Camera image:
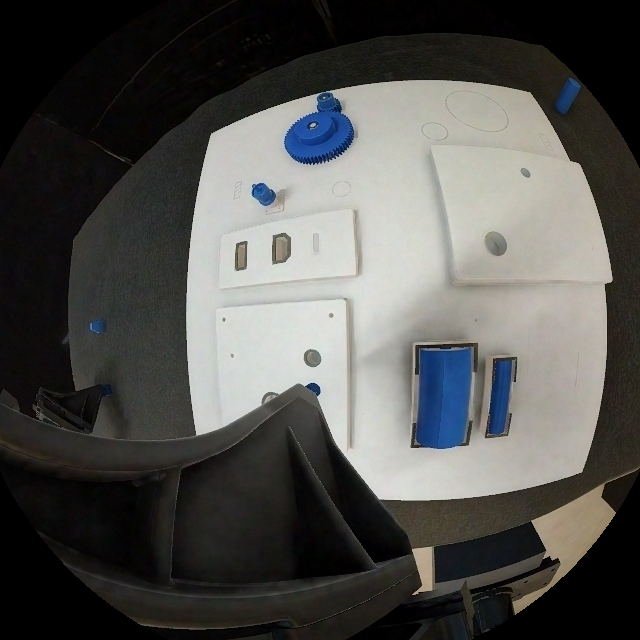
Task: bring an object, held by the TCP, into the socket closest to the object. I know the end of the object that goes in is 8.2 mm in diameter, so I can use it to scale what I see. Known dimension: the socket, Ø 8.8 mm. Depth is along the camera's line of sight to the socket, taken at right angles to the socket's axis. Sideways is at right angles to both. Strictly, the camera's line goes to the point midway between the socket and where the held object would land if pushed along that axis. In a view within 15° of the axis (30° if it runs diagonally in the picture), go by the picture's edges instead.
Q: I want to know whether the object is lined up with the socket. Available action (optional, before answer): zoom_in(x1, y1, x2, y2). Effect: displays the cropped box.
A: zoom_in(290, 320, 390, 420)
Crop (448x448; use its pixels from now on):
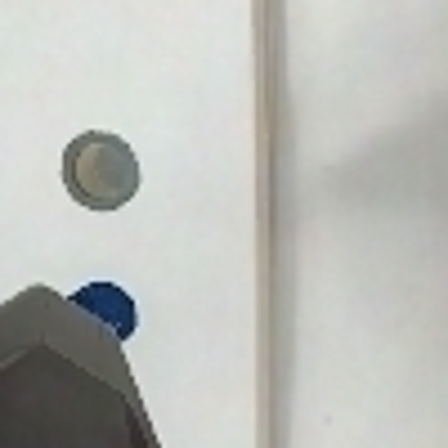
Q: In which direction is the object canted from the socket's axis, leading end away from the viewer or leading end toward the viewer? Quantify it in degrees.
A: Can't tell exactly from this view: probably between 14° toward and 39° away. I'd look again from closer, or from another side.
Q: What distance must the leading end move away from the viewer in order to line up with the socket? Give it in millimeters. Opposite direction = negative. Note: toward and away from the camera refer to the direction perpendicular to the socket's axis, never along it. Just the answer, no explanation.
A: 6
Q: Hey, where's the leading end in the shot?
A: (105, 313)
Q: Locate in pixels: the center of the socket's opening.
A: (99, 171)
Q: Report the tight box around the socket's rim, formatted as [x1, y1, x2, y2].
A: [72, 143, 127, 200]
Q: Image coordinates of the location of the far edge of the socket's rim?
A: (76, 184)
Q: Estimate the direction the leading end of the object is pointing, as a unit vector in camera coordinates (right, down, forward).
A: [0.32, 0.02, 0.95]
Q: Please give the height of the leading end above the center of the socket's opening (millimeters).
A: 36
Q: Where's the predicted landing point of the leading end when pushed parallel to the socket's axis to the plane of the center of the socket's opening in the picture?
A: (186, 253)
